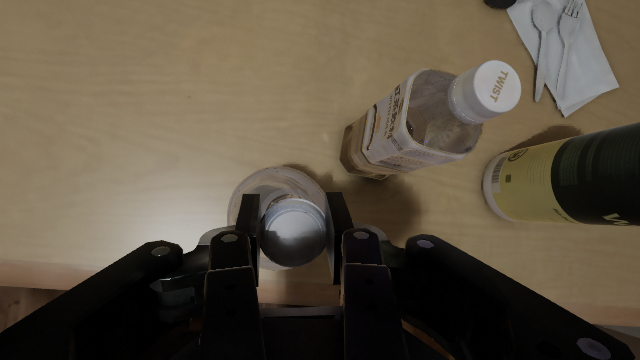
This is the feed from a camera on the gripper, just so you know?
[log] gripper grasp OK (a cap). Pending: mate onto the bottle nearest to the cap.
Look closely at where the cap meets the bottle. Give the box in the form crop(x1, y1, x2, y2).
crop(240, 160, 370, 290)
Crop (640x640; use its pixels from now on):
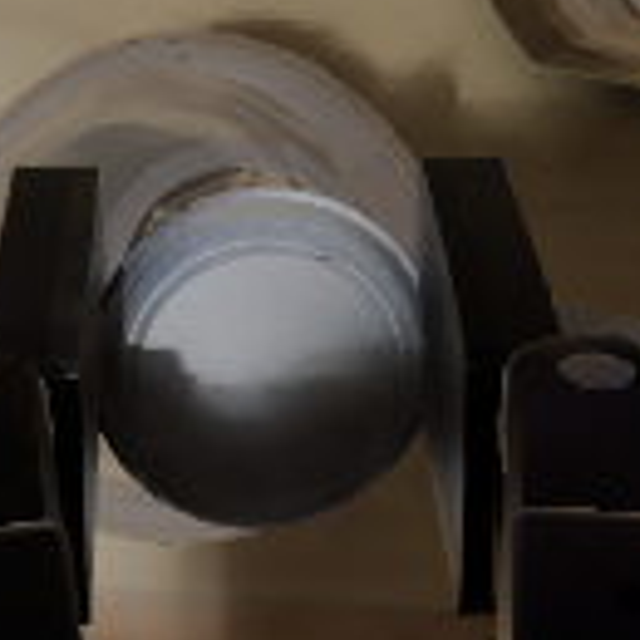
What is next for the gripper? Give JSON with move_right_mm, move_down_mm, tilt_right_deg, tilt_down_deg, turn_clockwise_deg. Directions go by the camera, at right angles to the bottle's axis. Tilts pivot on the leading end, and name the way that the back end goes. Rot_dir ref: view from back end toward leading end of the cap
{"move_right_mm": 2.4, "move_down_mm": -4.7, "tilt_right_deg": 6, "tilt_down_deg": -5, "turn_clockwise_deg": 0}
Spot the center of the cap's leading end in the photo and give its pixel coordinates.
[264, 351]
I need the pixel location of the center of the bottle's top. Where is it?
[245, 289]
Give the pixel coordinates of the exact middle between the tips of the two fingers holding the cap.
[261, 264]
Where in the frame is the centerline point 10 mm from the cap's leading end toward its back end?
[268, 368]
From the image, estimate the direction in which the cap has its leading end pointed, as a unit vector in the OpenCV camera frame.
[-0.10, 0.00, 0.99]
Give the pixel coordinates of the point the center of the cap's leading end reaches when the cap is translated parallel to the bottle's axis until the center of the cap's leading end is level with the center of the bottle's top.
[222, 336]
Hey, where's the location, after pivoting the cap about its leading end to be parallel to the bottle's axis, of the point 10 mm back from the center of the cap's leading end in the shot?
[281, 357]
